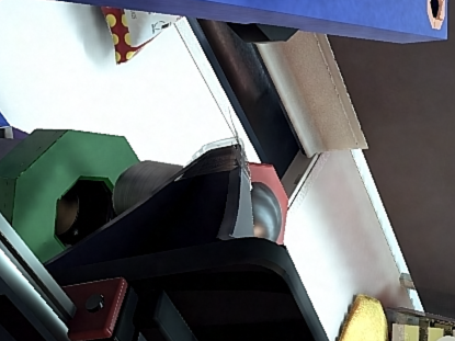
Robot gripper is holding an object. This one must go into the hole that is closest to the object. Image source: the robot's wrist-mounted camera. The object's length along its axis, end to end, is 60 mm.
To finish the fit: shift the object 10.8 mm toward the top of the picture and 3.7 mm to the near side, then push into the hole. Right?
No. That move goes the wrong way. Tilt the object's back end 3° toward the top of the picture and 3° to the far side, pivoting on its leading end. Shift the object 10.8 mm toward the bottom of the picture and 3.7 mm to the near side. Then slide it straight in.
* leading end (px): (136, 194)
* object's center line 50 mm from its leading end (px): (244, 220)
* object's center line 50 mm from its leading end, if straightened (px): (252, 211)
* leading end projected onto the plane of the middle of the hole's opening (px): (103, 189)
